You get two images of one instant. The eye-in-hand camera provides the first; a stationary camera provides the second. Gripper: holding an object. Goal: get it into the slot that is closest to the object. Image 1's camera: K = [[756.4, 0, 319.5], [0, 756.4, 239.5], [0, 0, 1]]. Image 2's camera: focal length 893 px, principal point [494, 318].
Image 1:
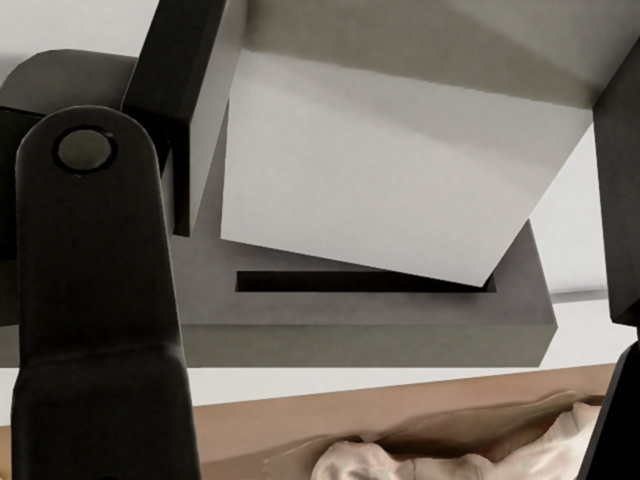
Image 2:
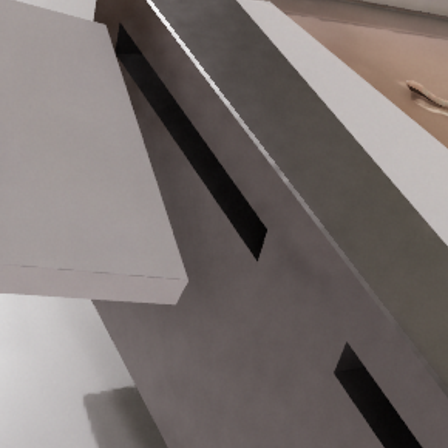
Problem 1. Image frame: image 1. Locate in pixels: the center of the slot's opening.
[365, 281]
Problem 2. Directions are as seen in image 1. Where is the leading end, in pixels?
[353, 253]
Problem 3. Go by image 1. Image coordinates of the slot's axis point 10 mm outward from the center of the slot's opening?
[369, 251]
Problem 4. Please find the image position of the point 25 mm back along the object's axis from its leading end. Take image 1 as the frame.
[379, 180]
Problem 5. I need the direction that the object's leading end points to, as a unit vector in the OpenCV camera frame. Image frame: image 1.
[-0.14, 0.53, 0.84]
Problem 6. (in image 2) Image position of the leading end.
[137, 151]
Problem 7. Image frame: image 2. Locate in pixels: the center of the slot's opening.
[182, 131]
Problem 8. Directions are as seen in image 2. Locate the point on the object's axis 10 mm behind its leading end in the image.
[63, 138]
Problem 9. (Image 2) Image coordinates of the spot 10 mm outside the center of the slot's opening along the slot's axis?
[114, 130]
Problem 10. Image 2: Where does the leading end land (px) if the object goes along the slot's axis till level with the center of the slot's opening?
[188, 151]
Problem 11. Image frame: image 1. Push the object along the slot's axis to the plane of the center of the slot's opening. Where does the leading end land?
[351, 276]
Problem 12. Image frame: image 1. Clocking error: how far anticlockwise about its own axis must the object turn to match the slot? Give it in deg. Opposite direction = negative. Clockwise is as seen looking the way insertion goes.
8
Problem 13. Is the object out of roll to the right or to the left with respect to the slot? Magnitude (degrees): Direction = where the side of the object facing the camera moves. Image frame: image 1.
8 degrees left
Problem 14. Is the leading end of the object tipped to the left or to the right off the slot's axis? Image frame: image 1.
left
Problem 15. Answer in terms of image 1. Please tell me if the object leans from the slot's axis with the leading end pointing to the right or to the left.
left
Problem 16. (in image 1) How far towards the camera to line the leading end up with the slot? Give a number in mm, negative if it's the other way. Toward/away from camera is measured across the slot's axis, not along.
1.1
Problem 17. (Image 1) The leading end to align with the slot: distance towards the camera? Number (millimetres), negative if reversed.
1.1
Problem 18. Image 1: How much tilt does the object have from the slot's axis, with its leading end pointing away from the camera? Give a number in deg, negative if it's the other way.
7
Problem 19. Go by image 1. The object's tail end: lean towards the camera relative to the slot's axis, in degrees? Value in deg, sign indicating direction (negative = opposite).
7
